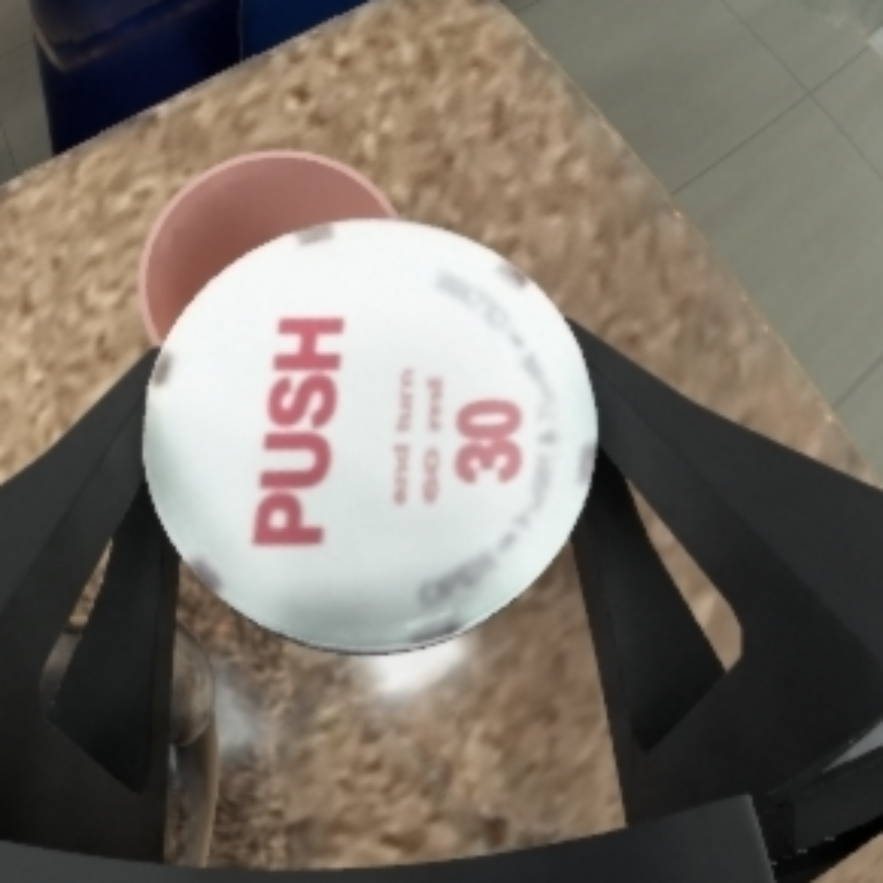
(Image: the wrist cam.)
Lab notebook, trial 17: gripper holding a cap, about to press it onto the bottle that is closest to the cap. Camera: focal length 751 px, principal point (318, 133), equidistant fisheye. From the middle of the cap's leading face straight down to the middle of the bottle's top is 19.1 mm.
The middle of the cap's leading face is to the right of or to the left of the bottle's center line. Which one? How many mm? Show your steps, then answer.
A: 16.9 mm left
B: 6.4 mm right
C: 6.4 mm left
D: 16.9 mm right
Bottom at (370, 443), bottle at (272, 271)
Gap along the axis ≈ 19.1 mm
Pushed straight on, it lands at (372, 458)
Its miss has a component of 100.1 px to the right
Scale that way ≈ 5.93 px/mm
Offset = 100.1 / 5.93 = 16.9 mm
Answer: D

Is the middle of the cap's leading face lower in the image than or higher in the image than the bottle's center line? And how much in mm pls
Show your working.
Bottom at (370, 443), bottle at (272, 271)
Gap along the axis ≈ 19.1 mm
Pushed straight on, it lands at (372, 458)
Its miss has a component of 190.3 px toward the bottom of the picture
Scale that way ≈ 5.69 px/mm
Offset = 190.3 / 5.69 = 33.4 mm
Answer: lower, 33.4 mm

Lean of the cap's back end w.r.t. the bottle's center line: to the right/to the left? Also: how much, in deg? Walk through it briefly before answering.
Bottom at (370, 443)
10 mm back along its center line: (369, 425)
If it were straight, that would be at (368, 433)
The difference has a component of 0.8 px to the right
At about 8.02 px/mm, that's 0.8 / 8.02 = 0.1 mm
Its back end leans asin(0.1 / 10) = 1° that way, so its bottom points to the left
Answer: right, 1°

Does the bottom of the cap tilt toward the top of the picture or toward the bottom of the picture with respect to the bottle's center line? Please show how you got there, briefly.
Bottom at (370, 443)
10 mm back along its center line: (369, 425)
If it were straight, that would be at (368, 433)
The difference has a component of 7.7 px toward the top of the picture
At about 7.73 px/mm, that's 7.7 / 7.73 = 1.0 mm
Its back end leans asin(1.0 / 10) = 6° that way, so its bottom points toward the bottom of the picture
Answer: down

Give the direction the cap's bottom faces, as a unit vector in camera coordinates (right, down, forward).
[0.07, 0.60, 0.80]
